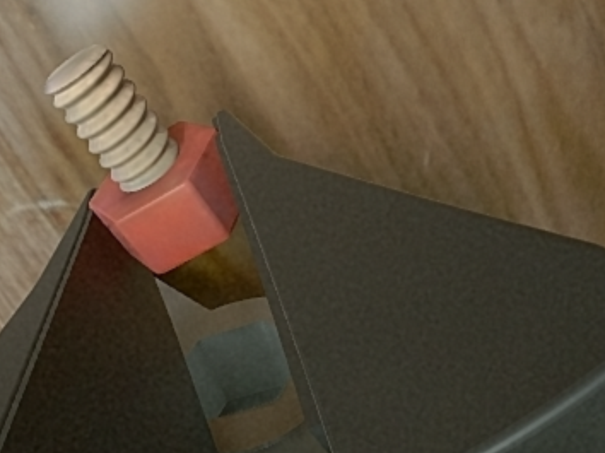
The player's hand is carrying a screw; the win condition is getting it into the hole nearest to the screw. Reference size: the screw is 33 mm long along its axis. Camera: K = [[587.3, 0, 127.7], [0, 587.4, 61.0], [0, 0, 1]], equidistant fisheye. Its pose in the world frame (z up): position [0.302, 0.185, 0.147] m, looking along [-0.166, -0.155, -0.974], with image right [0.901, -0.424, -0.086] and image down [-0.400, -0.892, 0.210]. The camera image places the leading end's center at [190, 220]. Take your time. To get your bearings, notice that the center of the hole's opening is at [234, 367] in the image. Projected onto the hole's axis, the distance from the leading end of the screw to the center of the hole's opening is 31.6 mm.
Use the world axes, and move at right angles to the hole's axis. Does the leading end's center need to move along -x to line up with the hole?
Yes

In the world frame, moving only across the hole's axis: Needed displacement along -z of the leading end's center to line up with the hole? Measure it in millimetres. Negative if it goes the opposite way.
-3.2

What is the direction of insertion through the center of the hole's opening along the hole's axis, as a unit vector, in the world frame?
[-0.05, -1.00, 0.00]

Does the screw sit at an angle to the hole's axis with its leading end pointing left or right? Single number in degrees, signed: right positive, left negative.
13.0

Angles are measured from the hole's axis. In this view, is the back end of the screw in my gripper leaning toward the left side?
Yes

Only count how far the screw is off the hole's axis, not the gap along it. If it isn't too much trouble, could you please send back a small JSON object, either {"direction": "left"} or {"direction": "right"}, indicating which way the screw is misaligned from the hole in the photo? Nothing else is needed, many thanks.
{"direction": "right"}

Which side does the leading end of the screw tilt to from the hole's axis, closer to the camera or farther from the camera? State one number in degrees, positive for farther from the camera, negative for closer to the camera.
4.3

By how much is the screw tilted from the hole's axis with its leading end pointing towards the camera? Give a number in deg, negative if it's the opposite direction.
-4.3

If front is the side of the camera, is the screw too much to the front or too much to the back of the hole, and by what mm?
Too much to the back, 2.7 mm.

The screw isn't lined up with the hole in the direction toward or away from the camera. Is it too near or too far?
Too far

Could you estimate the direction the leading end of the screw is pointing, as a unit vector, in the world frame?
[0.16, -0.98, -0.11]

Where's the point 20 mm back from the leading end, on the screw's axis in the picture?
[122, 131]

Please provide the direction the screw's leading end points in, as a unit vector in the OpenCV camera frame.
[0.57, 0.79, 0.24]

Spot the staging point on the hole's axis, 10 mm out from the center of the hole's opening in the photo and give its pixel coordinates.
[218, 330]

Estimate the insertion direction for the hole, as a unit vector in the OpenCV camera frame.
[0.38, 0.91, 0.16]

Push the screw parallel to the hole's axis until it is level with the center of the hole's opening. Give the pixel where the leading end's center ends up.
[246, 353]
